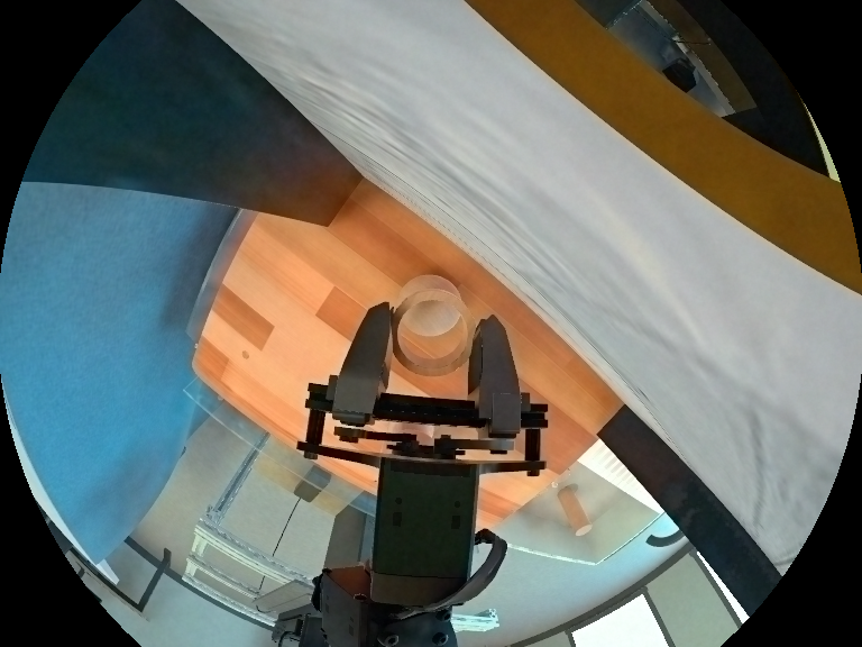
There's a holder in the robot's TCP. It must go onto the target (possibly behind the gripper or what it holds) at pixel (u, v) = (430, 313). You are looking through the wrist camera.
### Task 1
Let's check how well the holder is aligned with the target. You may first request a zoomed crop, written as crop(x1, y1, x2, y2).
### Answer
crop(350, 270, 480, 400)
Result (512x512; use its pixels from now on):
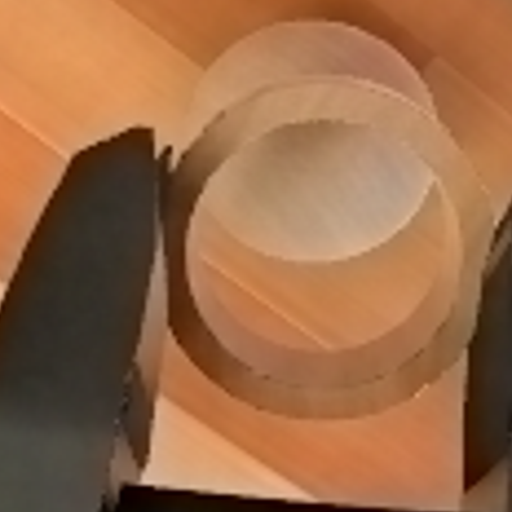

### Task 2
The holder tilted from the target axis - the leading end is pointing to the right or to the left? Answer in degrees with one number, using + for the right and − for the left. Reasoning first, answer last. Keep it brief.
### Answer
Leading end at (321, 232)
10 mm back along its center line: (323, 247)
If it were straight, that would be at (325, 257)
The difference has a component of 0.2 px to the left
At about 8.25 px/mm, that's 0.2 / 8.25 = 0.0 mm
Its back end leans asin(0.0 / 10) = 0° that way
Final answer: 0

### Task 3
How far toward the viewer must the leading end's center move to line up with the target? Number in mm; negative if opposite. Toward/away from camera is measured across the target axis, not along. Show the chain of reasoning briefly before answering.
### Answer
Leading end at (321, 232), target at (314, 170)
Gap along the axis ≈ 26.0 mm
Pushed straight on, it lands at (314, 178)
Its miss has a component of 8.0 px away from the viewer
Scale that way ≈ 6.41 px/mm
Offset = 8.0 / 6.41 = 1.2 mm
Final answer: 1.2
